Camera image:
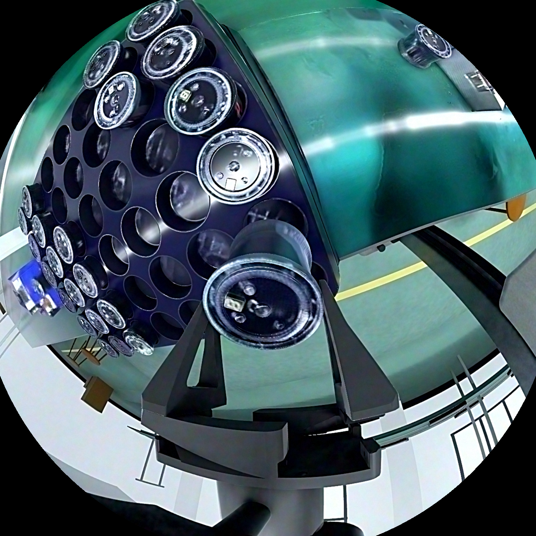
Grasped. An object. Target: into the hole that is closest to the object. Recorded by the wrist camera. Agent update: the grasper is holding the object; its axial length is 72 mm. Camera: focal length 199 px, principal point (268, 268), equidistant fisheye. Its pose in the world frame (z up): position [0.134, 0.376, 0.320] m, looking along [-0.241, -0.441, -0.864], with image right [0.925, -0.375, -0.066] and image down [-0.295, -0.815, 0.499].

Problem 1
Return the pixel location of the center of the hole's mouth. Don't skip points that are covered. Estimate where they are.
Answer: (274, 230)

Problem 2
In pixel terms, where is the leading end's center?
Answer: (270, 257)

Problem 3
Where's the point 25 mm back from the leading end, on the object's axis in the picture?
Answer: (268, 271)

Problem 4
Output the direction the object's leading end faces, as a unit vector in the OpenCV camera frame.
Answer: [0.08, -0.50, 0.86]

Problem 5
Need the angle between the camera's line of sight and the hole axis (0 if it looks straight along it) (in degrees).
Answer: 19.3

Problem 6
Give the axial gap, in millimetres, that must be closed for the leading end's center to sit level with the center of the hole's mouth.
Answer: Hard to tell from this far: probably 49 to 73 mm. A closer look would settle it.

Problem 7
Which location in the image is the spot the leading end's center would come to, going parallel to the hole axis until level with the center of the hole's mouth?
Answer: (273, 235)

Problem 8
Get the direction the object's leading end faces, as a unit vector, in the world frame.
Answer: [0.01, -0.01, -1.00]

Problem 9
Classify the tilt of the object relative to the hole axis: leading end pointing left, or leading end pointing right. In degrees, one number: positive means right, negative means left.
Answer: +0.8

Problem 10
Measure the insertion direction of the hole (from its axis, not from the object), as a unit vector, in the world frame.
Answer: [0.00, 0.00, -1.00]

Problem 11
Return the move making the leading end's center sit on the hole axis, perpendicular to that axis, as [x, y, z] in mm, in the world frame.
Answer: [3.1, 4.5, 0.0]

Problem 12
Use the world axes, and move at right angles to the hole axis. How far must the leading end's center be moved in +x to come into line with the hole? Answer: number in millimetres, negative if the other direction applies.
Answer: +3.1

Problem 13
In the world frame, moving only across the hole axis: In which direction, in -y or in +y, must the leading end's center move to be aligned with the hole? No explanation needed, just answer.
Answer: +y

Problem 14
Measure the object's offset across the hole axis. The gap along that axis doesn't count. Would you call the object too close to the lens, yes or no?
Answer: No
